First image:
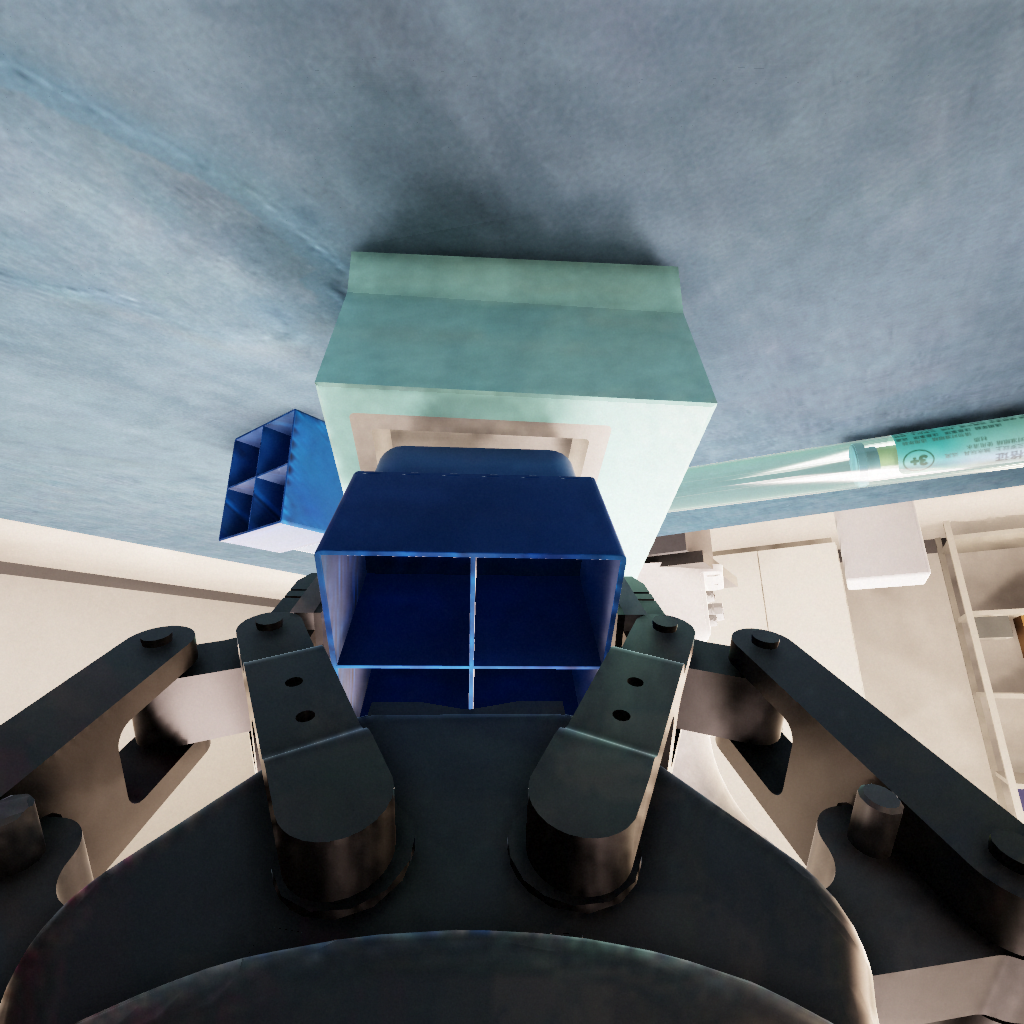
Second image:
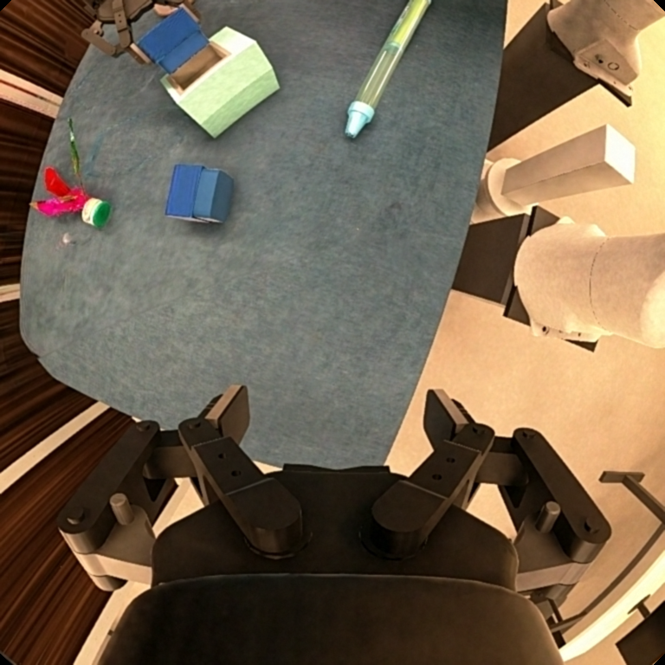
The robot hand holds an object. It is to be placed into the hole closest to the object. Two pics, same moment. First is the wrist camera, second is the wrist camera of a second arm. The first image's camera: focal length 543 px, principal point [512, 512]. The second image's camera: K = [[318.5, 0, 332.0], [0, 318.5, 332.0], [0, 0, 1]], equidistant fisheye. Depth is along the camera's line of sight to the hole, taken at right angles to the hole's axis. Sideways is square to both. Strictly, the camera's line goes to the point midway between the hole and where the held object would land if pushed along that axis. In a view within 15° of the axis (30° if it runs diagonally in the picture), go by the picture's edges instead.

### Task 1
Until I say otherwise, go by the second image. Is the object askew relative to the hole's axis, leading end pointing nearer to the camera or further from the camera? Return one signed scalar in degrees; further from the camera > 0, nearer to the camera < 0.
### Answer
-21
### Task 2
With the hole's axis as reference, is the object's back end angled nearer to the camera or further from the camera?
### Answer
further
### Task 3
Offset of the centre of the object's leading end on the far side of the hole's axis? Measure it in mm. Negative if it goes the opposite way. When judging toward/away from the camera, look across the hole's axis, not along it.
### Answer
+3.1
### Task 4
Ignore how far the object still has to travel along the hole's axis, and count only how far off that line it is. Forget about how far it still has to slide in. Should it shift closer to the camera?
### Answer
Yes
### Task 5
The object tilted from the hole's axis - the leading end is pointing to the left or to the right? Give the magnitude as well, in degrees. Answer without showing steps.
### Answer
0°
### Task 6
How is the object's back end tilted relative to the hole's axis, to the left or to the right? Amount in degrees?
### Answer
0°
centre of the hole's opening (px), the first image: [479, 504]
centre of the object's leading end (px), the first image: [475, 532]
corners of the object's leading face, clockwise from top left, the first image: [375, 444], [576, 450], [558, 606], [388, 604]
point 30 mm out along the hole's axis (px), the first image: [476, 577]
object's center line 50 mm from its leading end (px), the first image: [472, 639]
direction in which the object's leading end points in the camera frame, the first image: [-0.04, -0.49, 0.87]
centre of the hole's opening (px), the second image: [196, 65]
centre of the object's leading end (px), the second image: [188, 58]
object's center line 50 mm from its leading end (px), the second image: [163, 32]
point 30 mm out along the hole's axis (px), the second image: [182, 51]
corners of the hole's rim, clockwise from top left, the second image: [169, 76], [209, 43], [227, 55], [182, 91]
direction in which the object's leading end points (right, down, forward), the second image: [0.44, 0.36, 0.82]
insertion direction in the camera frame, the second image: [0.26, 0.06, 0.96]
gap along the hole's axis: 14.9 mm
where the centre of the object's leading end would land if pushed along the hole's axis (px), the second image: [195, 65]
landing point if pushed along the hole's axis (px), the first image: [477, 498]
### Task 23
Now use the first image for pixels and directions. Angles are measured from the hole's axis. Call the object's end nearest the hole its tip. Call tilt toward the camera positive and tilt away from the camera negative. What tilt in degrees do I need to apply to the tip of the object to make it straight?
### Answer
+21°
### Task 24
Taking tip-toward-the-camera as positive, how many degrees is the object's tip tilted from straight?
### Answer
-21 degrees
